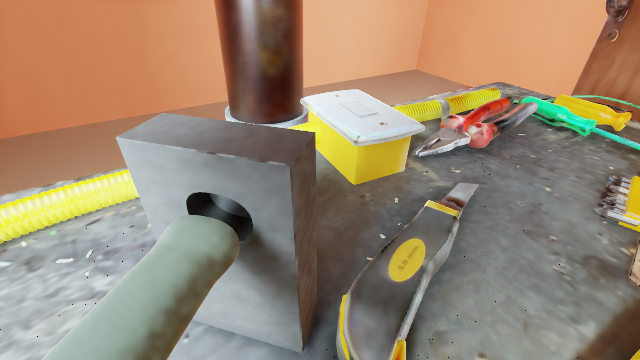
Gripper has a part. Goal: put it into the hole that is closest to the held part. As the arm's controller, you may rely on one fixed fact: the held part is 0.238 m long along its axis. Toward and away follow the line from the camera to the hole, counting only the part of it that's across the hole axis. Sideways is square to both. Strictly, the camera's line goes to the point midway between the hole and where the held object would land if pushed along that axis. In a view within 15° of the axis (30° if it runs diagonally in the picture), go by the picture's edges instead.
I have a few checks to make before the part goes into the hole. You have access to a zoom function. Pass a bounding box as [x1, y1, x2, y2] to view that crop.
[90, 110, 340, 360]
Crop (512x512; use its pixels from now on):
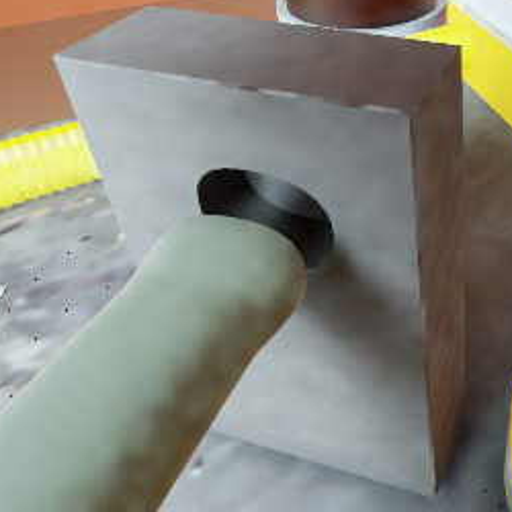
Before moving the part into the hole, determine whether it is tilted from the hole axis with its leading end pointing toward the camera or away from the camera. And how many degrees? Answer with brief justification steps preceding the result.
If it were straight, the part would be seen about 56° from end-on
It's seen about 49° from end-on
Its tail end leans 56 - 49 = 7° toward the camera, so its leading end points away from the camera
Final answer: Away, 7 degrees
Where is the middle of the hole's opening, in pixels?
(264, 220)
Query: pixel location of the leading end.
(244, 257)
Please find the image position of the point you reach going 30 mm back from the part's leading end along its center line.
(134, 391)
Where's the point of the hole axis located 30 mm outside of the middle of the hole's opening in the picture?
(157, 343)
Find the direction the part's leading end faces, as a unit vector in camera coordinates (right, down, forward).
[0.20, -0.47, 0.86]
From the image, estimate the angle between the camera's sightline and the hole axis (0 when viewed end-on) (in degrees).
52 degrees
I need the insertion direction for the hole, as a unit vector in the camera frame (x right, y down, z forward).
[0.29, -0.53, 0.80]
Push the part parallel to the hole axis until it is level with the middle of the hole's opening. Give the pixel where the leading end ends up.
(270, 225)
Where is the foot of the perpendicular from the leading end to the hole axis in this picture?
(237, 251)
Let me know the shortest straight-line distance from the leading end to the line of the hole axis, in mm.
1.5 mm
